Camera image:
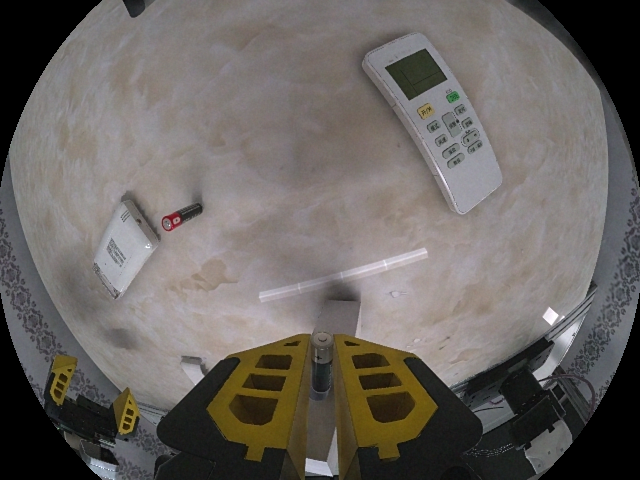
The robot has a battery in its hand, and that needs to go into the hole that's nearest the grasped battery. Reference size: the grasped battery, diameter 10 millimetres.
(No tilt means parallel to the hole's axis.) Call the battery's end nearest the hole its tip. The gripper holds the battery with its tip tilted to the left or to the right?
The tip is tilted to the left.
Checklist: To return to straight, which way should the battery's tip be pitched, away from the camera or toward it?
The tip should be pitched 6° toward the camera.
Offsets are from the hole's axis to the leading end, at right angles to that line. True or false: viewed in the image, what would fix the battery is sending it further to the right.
False
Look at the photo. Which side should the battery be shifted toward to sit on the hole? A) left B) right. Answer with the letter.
A
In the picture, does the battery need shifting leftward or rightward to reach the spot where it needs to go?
It needs shifting leftward.
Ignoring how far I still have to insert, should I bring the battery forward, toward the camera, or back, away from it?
I should bring it forward.
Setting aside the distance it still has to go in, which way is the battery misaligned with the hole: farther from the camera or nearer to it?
Farther
